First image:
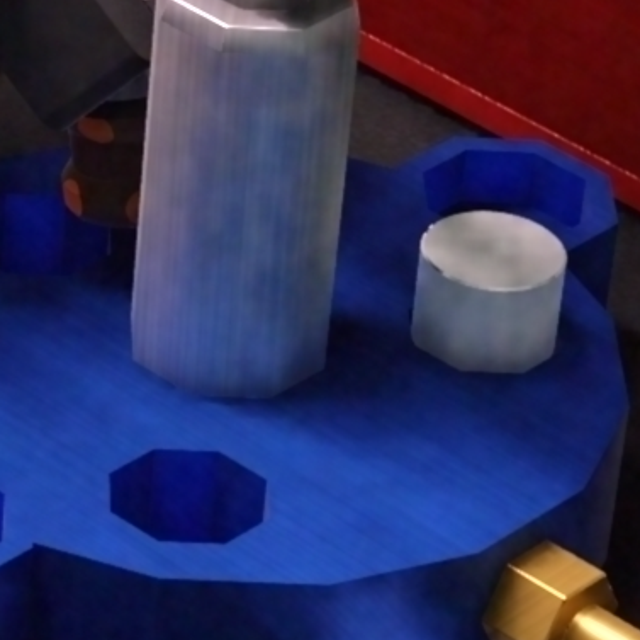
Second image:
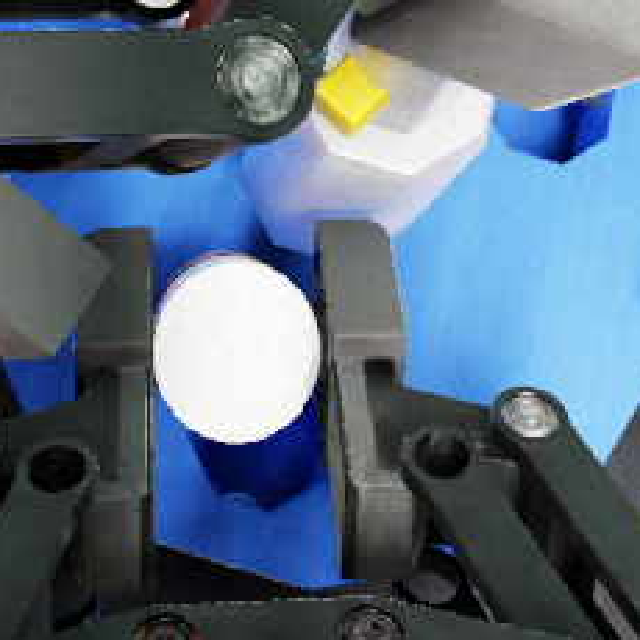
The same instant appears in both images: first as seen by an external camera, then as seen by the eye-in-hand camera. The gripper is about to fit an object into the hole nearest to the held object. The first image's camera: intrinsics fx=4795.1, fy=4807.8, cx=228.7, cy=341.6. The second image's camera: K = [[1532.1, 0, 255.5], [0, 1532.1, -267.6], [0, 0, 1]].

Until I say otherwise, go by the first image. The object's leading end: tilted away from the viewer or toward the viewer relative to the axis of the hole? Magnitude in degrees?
6.4° toward
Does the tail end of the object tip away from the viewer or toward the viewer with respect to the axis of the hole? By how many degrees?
6.4° away
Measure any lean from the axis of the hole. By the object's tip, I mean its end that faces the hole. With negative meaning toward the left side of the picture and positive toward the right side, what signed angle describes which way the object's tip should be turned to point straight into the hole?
-9.2°
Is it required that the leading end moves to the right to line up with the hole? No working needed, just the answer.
No
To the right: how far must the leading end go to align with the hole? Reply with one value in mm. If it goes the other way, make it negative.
-12.2
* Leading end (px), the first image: (135, 201)
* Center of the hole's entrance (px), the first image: (37, 234)
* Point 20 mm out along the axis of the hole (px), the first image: (46, 98)
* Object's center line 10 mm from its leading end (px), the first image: (128, 129)
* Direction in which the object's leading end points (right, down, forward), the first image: [0.08, 0.89, 0.45]
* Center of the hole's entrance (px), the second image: (266, 424)
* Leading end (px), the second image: (224, 327)
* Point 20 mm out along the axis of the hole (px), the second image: (283, 412)
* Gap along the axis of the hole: 5.8 mm
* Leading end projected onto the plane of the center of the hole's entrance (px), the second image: (221, 332)
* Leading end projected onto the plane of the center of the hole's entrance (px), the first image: (132, 239)
